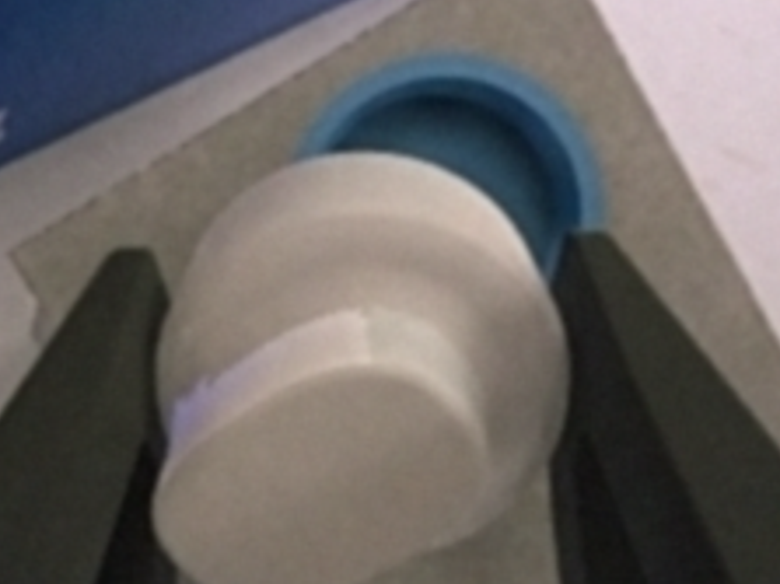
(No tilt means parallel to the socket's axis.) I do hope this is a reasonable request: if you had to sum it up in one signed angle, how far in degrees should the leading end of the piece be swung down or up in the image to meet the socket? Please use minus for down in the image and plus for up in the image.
-21°
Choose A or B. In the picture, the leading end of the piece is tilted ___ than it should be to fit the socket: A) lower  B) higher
B
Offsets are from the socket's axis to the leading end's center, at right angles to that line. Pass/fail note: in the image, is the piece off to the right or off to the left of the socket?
Off to the left
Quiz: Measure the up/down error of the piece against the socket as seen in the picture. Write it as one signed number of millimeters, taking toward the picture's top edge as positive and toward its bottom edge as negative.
-11.1 mm
